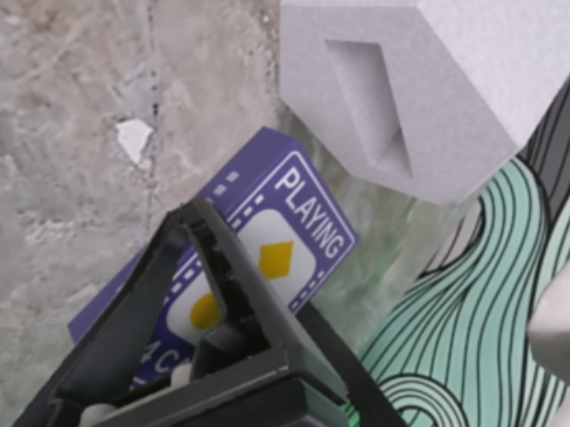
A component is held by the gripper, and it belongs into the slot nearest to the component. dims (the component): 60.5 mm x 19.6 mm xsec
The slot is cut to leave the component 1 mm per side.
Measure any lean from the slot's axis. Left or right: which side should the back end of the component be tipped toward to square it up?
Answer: Right

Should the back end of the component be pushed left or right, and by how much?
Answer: Right, 3°

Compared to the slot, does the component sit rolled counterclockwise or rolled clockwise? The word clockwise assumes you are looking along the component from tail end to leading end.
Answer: counterclockwise

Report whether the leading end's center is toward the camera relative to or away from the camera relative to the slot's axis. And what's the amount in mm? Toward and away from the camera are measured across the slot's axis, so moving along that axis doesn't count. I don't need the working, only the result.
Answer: away, 19.0 mm

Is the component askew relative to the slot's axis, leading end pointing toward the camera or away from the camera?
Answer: toward

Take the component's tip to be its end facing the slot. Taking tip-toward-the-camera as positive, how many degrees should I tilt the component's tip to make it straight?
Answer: -5 degrees

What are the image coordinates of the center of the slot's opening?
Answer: [373, 117]

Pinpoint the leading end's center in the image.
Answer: [316, 186]

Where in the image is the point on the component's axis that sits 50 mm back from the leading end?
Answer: [226, 286]

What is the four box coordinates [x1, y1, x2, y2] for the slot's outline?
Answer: [323, 39, 414, 180]

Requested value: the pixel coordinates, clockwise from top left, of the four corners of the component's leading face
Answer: [263, 124], [297, 136], [361, 239], [329, 222]

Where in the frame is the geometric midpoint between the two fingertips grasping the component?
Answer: [240, 261]

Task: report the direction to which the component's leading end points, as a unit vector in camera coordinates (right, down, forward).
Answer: [0.66, -0.72, 0.22]

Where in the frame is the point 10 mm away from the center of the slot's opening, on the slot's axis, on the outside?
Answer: [358, 136]

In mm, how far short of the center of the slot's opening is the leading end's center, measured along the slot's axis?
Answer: 27.5 mm

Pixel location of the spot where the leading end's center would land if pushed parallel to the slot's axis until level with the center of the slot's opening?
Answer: [355, 137]

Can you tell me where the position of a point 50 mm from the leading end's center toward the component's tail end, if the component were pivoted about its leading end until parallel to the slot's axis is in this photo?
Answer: [231, 291]

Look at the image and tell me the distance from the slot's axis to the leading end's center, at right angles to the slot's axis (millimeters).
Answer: 19.0 mm
